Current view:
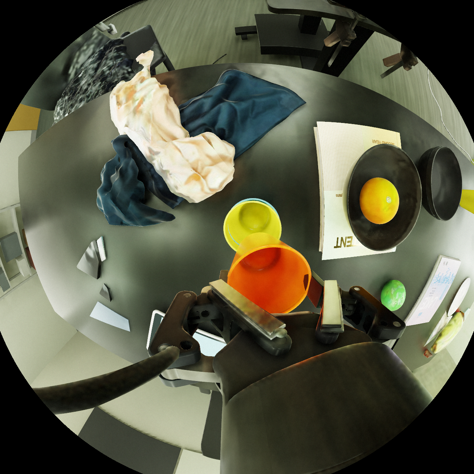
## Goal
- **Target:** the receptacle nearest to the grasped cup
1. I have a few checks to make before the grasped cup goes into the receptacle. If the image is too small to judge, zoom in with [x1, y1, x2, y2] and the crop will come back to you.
[180, 140, 340, 300]
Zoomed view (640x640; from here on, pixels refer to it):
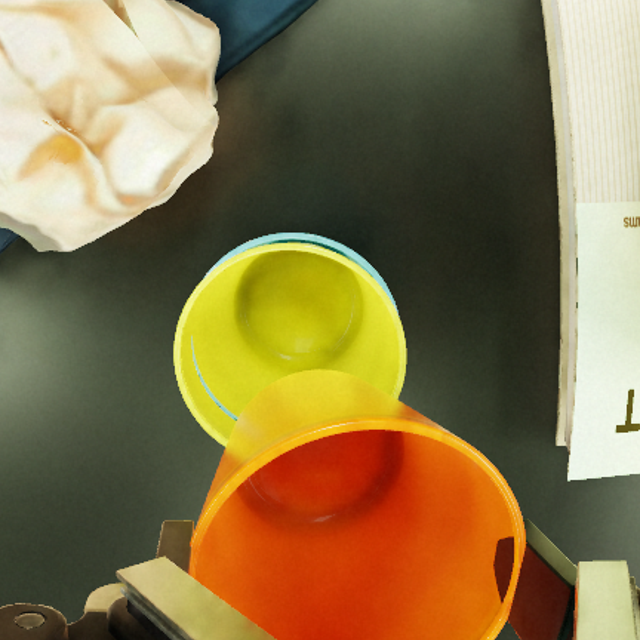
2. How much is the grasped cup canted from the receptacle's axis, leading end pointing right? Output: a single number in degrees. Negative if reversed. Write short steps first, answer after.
Leading end at (315, 450)
50 mm back along its center line: (338, 518)
If it were straight, that would be at (311, 528)
The difference has a component of 26.2 px right
At about 3.8 px/mm, that's 26.2 / 3.8 = 6.9 mm
Its back end leans asin(6.9 / 50) = 8° that way, so its leading end points left
Final answer: -8
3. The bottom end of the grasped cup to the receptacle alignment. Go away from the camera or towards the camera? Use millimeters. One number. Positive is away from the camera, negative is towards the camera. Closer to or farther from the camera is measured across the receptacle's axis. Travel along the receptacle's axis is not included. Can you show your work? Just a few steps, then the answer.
Leading end at (315, 450), receptacle at (289, 360)
Gap along the axis ≈ 11.2 mm
Pushed straight in, it lands at (316, 436)
Its miss has a component of 72.6 px away from the camera
Scale that way ≈ 2.8 px/mm
Offset = 72.6 / 2.8 = 25.9 mm
Final answer: -25.9
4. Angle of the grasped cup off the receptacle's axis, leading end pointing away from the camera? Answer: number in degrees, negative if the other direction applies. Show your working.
Leading end at (315, 450)
50 mm back along its center line: (338, 518)
If it were straight, that would be at (311, 528)
The difference has a component of 11.4 px towards the camera
At about 3.28 px/mm, that's 11.4 / 3.28 = 3.5 mm
Its back end leans asin(3.5 / 50) = 4° that way, so its leading end points away from the camera
Final answer: 4
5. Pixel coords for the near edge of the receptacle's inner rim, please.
(298, 250)
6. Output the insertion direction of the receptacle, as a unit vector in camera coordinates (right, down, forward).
[0.13, -0.33, 0.93]
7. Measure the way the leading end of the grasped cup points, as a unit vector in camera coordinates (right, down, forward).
[-0.01, -0.28, 0.96]
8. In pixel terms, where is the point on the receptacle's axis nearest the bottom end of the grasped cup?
(287, 371)
